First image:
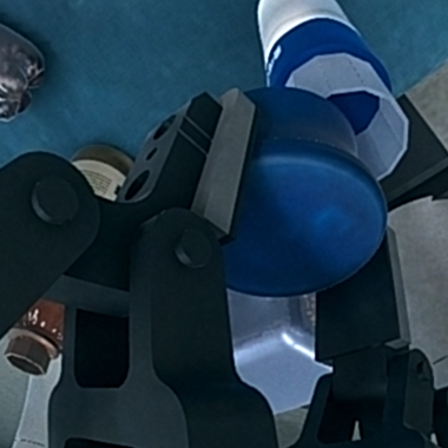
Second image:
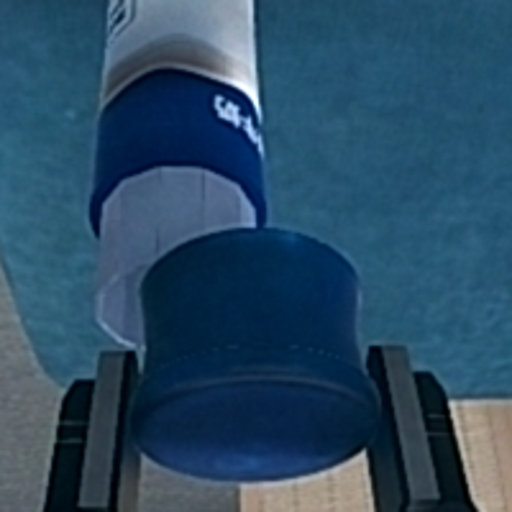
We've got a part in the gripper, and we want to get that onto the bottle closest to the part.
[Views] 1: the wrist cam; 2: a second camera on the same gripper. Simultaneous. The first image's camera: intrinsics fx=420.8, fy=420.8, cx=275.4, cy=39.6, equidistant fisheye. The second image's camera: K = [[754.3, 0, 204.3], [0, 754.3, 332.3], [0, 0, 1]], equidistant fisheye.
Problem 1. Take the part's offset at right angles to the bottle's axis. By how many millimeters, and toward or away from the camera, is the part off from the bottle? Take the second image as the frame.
17 mm toward the camera.
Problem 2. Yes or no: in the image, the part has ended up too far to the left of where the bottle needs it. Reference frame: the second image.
No
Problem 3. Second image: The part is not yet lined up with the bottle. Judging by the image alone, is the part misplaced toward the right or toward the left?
Toward the right
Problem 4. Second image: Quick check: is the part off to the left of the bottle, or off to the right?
It's off to the right.
